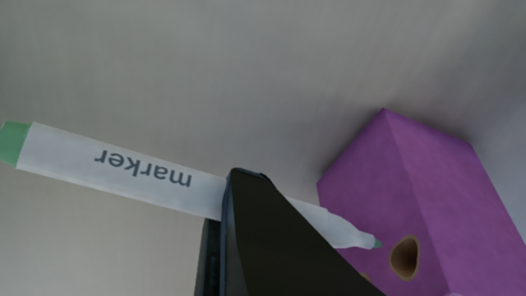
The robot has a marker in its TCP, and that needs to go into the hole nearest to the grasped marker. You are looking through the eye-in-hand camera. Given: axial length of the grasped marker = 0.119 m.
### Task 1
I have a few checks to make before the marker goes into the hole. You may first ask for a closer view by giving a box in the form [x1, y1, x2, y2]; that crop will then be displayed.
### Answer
[290, 146, 440, 296]
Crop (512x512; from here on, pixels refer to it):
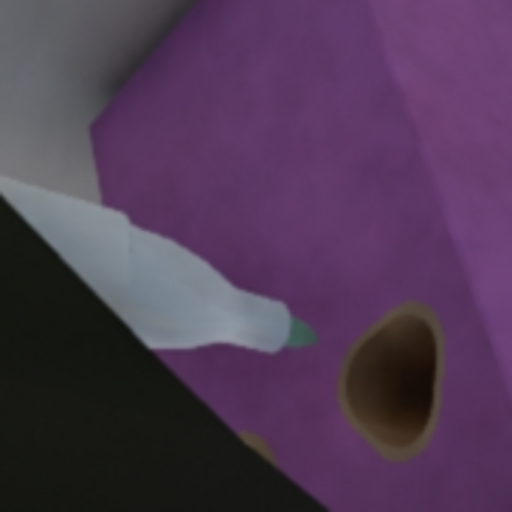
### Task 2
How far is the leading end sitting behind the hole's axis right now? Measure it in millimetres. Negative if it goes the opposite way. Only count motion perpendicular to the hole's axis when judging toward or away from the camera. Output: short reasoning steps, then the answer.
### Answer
Leading end at (314, 338), hole at (393, 380)
Gap along the axis ≈ 7.4 mm
Pushed straight in, it lands at (373, 355)
Its miss has a component of 25.2 px away from the viewer
Scale that way ≈ 6.85 px/mm
Offset = 25.2 / 6.85 = 3.7 mm
Answer: +3.7
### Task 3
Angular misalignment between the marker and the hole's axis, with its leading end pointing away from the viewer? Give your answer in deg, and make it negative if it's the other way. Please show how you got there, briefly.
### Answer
If it were straight, the marker would be seen about 52° from end-on
It's seen about 52° from end-on
Its tail end leans 52 - 52 = 0°
Answer: 0
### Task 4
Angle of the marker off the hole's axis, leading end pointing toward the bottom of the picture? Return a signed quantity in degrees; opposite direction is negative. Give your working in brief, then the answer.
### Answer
Leading end at (314, 338)
20 mm back along its center line: (147, 292)
If it were straight, that would be at (147, 291)
The difference has a component of 1.0 px toward the bottom of the picture
At about 10.65 px/mm, that's 1.0 / 10.65 = 0.1 mm
Its tail end leans asin(0.1 / 20) = 0° that way
Answer: 0
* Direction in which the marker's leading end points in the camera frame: [0.89, 0.30, 0.35]
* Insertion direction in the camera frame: [0.89, 0.30, 0.35]
